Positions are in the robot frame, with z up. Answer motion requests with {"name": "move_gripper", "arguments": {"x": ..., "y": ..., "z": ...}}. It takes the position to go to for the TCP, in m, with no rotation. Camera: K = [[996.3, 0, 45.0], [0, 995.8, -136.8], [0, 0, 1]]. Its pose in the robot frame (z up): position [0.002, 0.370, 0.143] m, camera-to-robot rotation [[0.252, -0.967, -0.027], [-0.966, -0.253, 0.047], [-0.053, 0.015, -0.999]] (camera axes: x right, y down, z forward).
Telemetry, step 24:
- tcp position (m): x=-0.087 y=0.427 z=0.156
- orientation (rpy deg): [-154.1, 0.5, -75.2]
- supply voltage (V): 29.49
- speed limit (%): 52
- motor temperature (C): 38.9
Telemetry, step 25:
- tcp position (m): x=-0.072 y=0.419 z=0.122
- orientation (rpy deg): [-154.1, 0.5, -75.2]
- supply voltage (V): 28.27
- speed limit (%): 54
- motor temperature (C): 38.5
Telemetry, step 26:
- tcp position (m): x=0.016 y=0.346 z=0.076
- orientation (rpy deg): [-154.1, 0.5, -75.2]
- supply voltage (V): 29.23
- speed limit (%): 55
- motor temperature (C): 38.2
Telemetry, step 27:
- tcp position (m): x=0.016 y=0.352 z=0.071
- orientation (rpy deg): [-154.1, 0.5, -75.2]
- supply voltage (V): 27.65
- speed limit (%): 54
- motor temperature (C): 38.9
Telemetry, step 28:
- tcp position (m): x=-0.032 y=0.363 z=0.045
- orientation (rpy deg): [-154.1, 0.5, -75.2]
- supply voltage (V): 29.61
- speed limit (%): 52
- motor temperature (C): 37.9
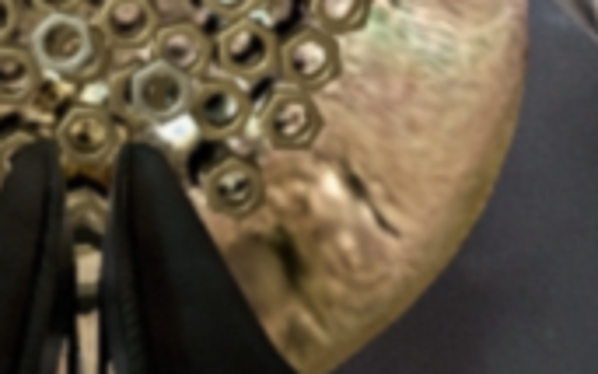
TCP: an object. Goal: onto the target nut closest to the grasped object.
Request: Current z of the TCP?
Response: 0.045
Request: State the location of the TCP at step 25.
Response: x=-0.072 y=0.419 z=0.122
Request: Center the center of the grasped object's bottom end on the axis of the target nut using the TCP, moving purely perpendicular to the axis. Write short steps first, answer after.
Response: Now at x=-0.032 y=0.363 z=0.045
Move by x=0.002 y=0.001 z=0.000
x: -0.032 + 0.002 = -0.030
y: 0.363 + 0.001 = 0.364
z: 0.045 + 0.000 = 0.045
Final answer: {"name": "move_gripper", "arguments": {"x": -0.030, "y": 0.364, "z": 0.045}}
